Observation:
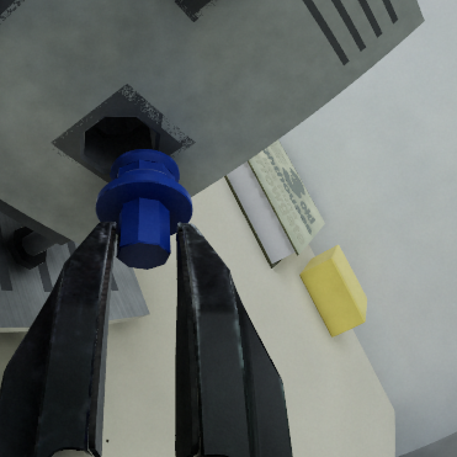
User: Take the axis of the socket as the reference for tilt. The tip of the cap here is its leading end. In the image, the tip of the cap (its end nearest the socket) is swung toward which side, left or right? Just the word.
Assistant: right
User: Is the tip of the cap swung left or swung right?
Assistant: It's swung right.
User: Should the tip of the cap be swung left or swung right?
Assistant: It should be swung left.
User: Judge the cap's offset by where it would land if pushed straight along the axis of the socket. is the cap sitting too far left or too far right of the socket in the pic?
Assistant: too far right
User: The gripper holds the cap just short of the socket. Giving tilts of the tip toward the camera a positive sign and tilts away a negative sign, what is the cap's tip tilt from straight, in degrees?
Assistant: -2°
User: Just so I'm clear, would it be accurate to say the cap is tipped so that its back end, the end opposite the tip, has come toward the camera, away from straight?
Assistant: Yes
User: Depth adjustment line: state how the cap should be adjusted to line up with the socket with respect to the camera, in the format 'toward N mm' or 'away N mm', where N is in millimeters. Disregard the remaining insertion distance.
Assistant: toward 6.0 mm
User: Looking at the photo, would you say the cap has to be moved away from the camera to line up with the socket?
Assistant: No
